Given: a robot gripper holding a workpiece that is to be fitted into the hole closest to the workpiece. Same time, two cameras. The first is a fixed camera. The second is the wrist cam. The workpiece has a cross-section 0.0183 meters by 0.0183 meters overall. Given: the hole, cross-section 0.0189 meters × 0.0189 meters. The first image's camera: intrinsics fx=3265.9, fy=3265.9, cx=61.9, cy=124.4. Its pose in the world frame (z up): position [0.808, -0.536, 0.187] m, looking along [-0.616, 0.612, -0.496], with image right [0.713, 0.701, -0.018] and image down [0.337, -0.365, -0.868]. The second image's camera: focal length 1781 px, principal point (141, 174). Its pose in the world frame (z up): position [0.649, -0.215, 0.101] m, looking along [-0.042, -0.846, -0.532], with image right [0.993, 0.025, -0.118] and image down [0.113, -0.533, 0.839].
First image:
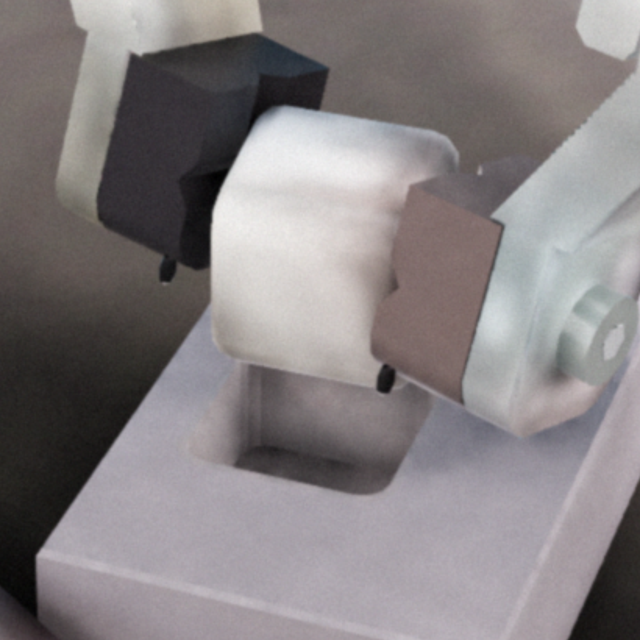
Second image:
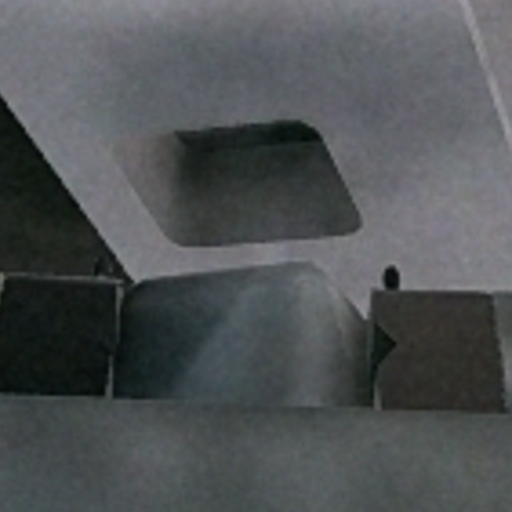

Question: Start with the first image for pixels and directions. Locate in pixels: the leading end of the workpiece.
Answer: (332, 328)
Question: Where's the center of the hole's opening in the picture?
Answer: (313, 419)
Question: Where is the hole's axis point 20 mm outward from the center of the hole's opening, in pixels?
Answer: (317, 231)
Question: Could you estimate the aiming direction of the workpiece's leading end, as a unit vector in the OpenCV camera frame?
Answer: [0.03, 0.82, 0.57]
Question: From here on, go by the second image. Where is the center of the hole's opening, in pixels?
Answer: (238, 188)
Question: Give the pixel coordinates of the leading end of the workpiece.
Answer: (251, 298)
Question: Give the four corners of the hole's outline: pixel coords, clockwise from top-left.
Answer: (101, 140), (312, 117), (369, 234), (173, 250)
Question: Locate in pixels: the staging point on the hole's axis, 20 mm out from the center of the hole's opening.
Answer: (217, 392)
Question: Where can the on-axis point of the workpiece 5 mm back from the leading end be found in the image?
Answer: (249, 353)
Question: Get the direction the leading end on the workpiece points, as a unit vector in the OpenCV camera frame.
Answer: [0.06, -0.88, 0.47]
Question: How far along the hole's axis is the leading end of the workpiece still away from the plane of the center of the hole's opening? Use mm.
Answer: 11 mm
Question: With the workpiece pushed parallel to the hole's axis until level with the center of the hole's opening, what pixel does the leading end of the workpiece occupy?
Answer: (262, 191)
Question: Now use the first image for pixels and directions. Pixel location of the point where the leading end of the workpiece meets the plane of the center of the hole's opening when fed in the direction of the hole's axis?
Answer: (330, 429)
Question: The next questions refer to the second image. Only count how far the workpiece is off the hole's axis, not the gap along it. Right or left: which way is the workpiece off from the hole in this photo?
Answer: It's off to the right.
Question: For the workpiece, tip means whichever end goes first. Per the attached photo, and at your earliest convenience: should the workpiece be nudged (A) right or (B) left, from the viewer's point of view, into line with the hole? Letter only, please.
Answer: B
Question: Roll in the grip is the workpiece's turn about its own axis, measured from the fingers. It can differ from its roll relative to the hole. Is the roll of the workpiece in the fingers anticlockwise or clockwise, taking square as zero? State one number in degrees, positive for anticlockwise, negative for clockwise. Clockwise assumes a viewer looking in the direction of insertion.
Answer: 22
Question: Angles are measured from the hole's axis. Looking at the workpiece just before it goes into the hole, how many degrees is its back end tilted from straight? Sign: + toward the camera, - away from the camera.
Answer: -4°
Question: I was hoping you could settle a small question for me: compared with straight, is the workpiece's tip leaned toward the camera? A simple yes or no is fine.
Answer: Yes
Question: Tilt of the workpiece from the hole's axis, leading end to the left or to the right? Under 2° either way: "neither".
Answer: left
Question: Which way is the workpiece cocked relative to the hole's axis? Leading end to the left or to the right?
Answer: left
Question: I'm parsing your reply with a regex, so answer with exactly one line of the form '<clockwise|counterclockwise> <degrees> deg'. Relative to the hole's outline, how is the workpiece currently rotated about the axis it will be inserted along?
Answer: counterclockwise 4 deg
